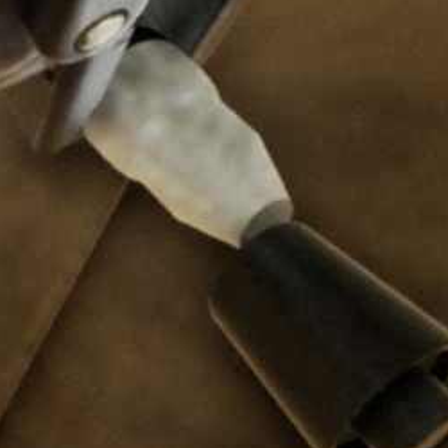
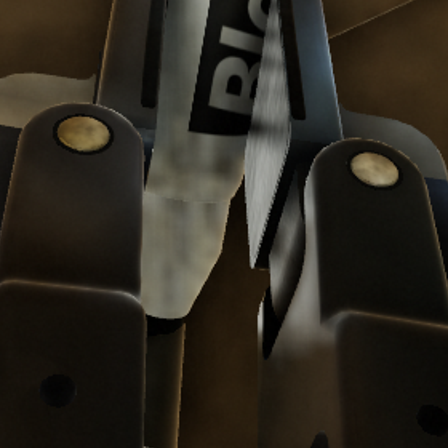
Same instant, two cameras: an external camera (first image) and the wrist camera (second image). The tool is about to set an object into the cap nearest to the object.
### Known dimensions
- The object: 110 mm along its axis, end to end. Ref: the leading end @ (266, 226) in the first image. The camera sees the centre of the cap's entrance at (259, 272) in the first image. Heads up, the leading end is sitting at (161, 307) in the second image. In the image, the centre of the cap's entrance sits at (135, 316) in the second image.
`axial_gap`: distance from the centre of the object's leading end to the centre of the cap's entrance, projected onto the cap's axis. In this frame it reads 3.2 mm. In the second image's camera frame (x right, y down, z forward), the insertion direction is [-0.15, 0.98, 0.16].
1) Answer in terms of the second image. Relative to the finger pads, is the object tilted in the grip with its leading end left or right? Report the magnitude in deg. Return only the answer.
0°
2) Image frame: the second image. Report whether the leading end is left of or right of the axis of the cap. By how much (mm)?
Right, 3.7 mm
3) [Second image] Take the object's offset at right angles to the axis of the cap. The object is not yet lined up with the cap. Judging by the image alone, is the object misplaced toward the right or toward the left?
Toward the right
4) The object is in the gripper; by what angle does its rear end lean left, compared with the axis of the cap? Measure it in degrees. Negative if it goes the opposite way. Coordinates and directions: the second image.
-1
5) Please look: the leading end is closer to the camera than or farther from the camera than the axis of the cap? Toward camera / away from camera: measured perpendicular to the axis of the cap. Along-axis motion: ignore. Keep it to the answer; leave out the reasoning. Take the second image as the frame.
Closer
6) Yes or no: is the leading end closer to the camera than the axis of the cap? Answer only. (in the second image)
Yes
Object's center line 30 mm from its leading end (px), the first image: (129, 91)
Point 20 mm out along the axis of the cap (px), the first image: (162, 177)
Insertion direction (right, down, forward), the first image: [0.53, 0.66, -0.53]
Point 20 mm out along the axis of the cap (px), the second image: (154, 189)
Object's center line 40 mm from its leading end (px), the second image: (207, 41)
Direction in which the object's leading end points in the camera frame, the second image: [-0.17, 0.97, 0.17]
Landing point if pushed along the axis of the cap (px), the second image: (158, 327)
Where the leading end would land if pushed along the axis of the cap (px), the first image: (284, 242)
